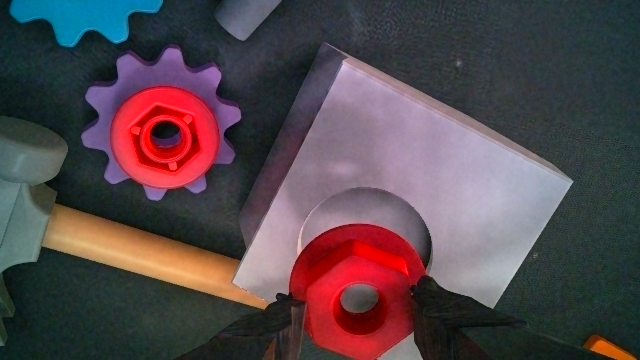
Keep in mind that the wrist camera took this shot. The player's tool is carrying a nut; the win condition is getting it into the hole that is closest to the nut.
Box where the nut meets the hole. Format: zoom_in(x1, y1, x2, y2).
zoom_in(200, 50, 510, 360)
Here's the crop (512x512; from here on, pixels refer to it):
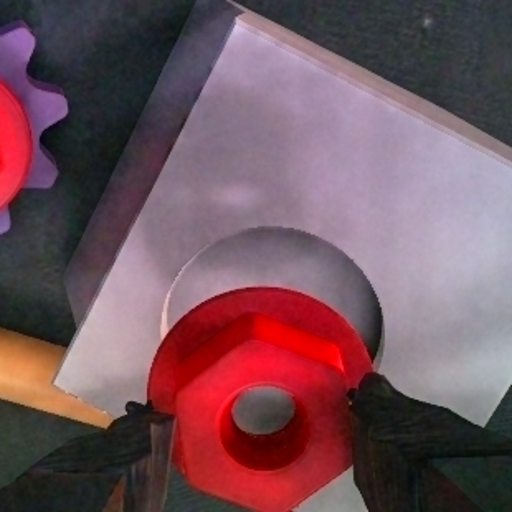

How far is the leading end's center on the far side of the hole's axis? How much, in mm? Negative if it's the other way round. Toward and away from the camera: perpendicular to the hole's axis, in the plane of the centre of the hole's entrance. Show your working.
Leading end at [261, 393], hole at [271, 335]
Gap along the axis ≈ 26.1 mm
Pushed straight in, it lands at [269, 337]
Its miss has a component of 2.8 px further from the camera
Scale that way ≈ 5.43 px/mm
Offset = 2.8 / 5.43 = 0.5 mm
=> 0.5

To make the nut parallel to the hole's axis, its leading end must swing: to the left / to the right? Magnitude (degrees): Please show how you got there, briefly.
Leading end at [261, 393]
10 mm back along its center line: [264, 420]
If it were straight, that would be at [257, 420]
The difference has a component of 6.9 px to the right
At about 7.05 px/mm, that's 6.9 / 7.05 = 1.0 mm
Its back end leans asin(1.0 / 10) = 6° that way, so its leading end points to the left
=> 6° right

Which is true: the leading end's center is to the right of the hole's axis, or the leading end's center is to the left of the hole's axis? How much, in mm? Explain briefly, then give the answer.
Leading end at [261, 393], hole at [271, 335]
Gap along the axis ≈ 26.1 mm
Pushed straight in, it lands at [269, 337]
Its miss has a component of 1.7 px to the left
Scale that way ≈ 5.73 px/mm
Offset = 1.7 / 5.73 = 0.3 mm
=> 0.3 mm left
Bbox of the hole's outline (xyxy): [161, 226, 384, 439]
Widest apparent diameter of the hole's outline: 224 px
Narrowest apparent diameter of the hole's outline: 211 px
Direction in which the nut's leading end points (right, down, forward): [0.02, -0.22, 0.98]
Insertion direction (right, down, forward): [0.11, -0.21, 0.97]
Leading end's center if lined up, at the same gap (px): [263, 391]
